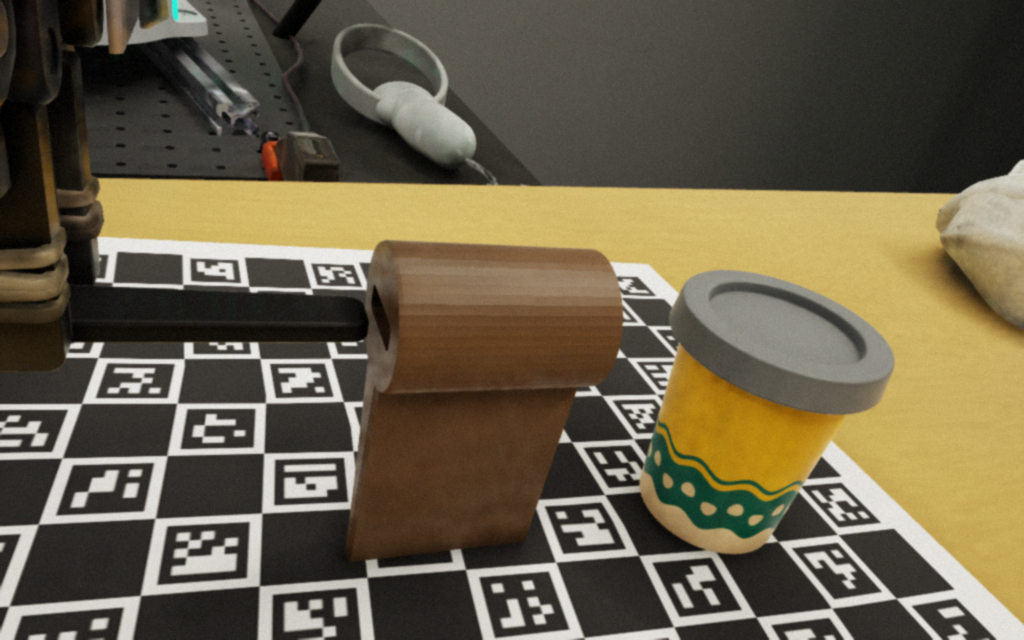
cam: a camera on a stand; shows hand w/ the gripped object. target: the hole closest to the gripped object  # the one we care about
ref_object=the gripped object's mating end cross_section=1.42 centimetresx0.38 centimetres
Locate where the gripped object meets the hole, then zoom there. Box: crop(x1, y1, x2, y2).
crop(40, 180, 420, 560)
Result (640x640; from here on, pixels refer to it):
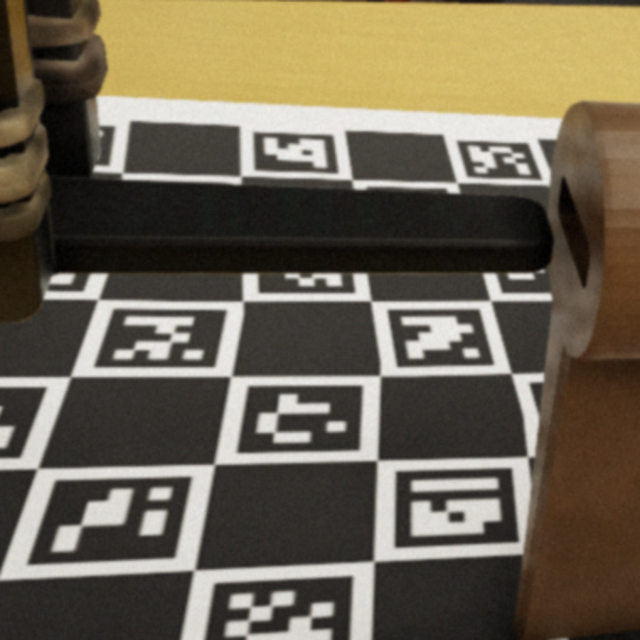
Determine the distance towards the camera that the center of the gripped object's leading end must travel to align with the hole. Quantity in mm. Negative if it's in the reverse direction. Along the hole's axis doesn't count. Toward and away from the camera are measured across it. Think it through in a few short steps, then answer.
Leading end at [549, 233], hole at [573, 230]
Gap along the axis ≈ 1.4 mm
Pushed straight in, it lands at [562, 233]
Its miss has a component of 10.4 px further from the camera
Scale that way ≈ 2.12 px/mm
Offset = 10.4 / 2.12 = 4.9 mm
Final answer: +4.9
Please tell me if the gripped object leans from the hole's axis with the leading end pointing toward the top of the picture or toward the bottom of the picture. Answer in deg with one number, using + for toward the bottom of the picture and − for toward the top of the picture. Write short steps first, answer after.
Leading end at [549, 233]
30 mm back along its center line: [238, 226]
If it were straight, that would be at [238, 232]
The difference has a component of 5.8 px toward the top of the picture
At about 10.4 px/mm, that's 5.8 / 10.4 = 0.6 mm
Its rear end leans asin(0.6 / 30) = 1° that way, so its leading end points toward the bottom of the picture
Final answer: +1
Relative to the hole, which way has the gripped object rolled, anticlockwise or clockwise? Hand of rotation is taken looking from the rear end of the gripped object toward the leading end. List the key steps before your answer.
Across its leading end, its midline runs from [547, 249] to [551, 216]
Matched to the hole, that would run from [547, 248] to [552, 218]
So it's rolled about 7° anticlockwise
Final answer: Anticlockwise
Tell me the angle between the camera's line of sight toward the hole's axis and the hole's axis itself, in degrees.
77
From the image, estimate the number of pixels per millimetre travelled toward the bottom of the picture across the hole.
9.8
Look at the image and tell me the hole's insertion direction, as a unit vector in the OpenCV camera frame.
[0.92, 0.00, 0.39]
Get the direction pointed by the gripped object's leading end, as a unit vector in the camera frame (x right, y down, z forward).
[0.92, 0.02, 0.39]
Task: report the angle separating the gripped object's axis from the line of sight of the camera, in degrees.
78
